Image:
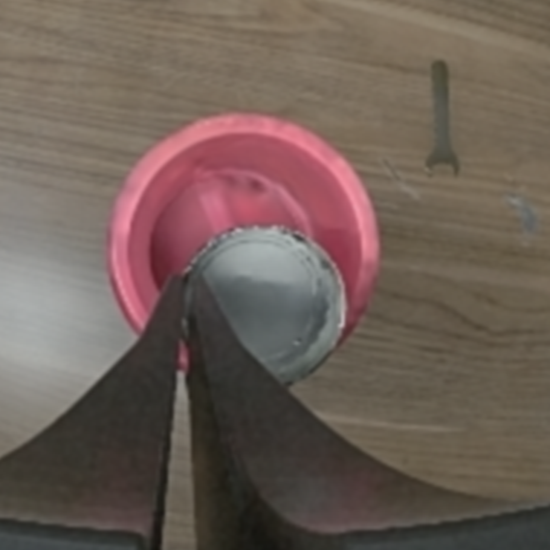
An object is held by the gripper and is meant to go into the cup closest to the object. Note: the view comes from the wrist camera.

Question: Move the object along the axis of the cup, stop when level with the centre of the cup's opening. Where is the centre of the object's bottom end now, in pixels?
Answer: [250, 299]
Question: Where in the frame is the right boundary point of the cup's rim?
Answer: [362, 246]
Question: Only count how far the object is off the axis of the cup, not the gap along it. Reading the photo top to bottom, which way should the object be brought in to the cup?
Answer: Toward the top
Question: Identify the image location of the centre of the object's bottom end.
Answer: [254, 300]
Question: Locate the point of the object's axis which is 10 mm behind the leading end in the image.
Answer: [260, 306]
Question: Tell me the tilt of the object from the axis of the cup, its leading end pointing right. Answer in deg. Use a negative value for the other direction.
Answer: +1.3
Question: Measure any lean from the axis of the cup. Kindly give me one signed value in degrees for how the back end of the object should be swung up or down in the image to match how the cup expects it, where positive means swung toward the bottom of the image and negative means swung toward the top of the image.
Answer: -6.4°
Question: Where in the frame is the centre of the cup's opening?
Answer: [248, 248]
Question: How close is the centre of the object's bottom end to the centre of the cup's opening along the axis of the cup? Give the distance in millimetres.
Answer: Hard to tell from nearly end-on: probably 0 to 9 mm. A side view would help.
